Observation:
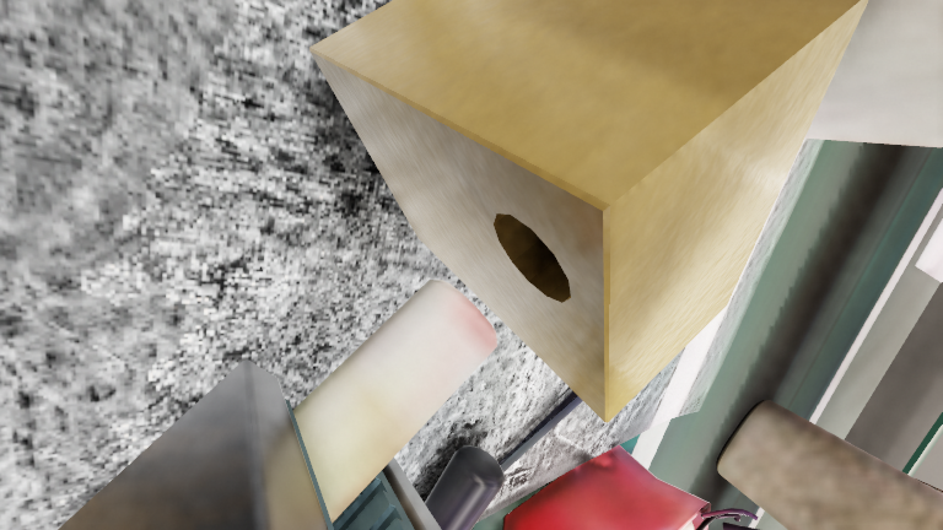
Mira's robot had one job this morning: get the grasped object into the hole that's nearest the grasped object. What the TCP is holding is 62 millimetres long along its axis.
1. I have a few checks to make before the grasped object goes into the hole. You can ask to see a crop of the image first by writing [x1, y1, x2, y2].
[260, 110, 680, 530]
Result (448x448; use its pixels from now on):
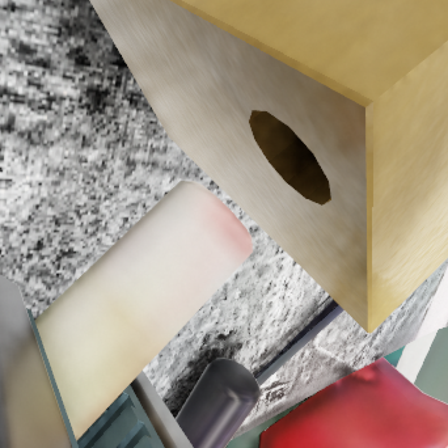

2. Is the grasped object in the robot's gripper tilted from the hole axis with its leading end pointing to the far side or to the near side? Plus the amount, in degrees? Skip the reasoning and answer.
Far side, 1°

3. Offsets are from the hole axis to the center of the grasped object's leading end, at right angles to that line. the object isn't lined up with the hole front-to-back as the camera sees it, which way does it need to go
forward, toward the camera

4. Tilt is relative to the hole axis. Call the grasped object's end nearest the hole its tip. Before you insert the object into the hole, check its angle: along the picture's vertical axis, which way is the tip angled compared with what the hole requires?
Up

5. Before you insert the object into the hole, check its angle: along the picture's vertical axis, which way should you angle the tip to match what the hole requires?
Down
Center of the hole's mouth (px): (287, 158)
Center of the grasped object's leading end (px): (222, 210)
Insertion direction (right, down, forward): [0.77, -0.60, 0.20]
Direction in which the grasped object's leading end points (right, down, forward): [0.70, -0.68, 0.23]
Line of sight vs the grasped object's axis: 82°
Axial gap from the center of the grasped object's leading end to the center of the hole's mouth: 10 mm
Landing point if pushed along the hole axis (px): (283, 161)
